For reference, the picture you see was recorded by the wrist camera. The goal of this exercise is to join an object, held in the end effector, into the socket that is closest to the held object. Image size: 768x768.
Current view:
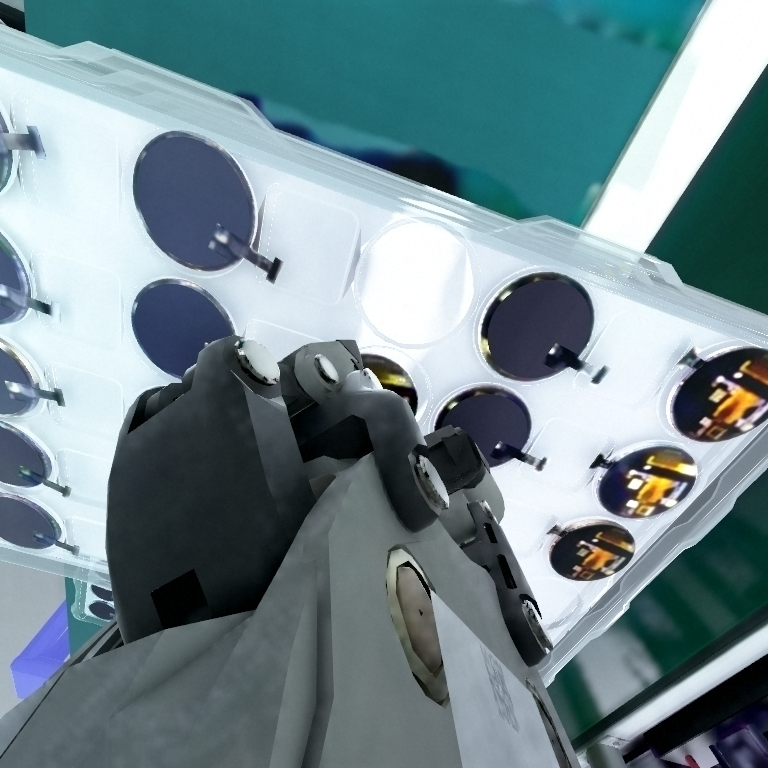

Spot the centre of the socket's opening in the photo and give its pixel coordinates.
x=377, y=398

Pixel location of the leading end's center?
x=365, y=401

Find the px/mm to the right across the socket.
2.2

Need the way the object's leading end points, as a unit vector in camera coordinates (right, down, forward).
[-0.01, -0.37, 0.93]

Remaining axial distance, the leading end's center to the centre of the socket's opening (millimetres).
6 mm

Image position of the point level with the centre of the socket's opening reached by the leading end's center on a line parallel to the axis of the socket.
x=367, y=396

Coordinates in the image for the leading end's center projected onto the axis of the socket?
x=376, y=403

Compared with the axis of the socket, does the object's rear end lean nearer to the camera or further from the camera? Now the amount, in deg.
nearer, 1°

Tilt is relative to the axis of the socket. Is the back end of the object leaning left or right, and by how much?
Right, 3°

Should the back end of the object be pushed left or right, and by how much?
Left, 3°

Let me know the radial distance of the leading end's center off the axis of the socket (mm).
5 mm
